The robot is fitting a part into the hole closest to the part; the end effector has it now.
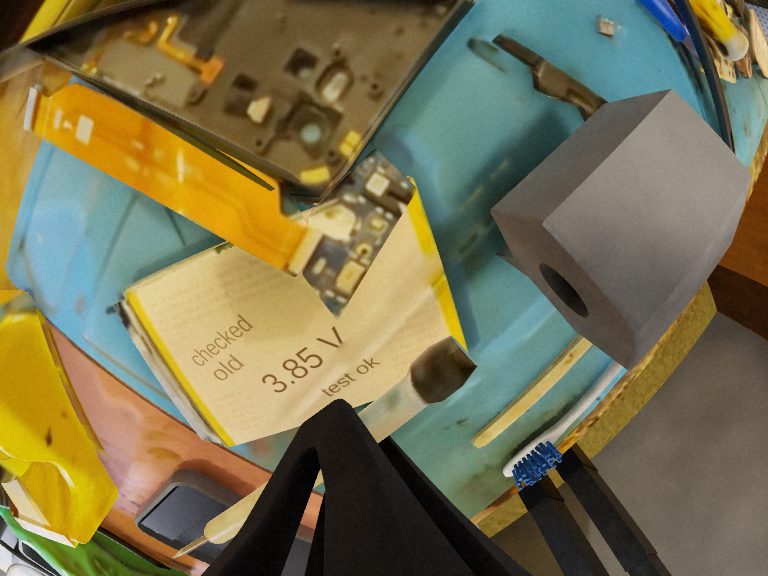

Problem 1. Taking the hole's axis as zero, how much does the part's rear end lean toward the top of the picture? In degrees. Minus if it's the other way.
0
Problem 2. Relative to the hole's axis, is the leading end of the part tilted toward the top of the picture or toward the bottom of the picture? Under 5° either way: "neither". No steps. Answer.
neither
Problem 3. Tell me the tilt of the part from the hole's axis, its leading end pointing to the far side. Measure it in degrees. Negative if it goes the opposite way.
1
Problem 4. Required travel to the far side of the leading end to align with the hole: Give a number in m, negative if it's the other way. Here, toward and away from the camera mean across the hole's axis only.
-0.0028
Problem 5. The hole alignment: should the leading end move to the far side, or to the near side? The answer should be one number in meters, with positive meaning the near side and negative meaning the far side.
0.0028
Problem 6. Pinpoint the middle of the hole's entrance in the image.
(563, 290)
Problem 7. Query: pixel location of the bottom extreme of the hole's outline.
(587, 318)
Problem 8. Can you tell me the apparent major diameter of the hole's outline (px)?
71
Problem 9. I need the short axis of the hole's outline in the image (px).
17
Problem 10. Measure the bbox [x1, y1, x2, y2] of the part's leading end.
[449, 333, 478, 367]
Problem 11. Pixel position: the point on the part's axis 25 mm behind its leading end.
(379, 419)
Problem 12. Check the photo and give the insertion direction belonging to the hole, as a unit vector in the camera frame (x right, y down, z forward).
[0.73, -0.67, -0.13]
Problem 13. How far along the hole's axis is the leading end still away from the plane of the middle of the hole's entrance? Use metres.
0.0241 m
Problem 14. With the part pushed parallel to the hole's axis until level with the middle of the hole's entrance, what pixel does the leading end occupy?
(546, 275)
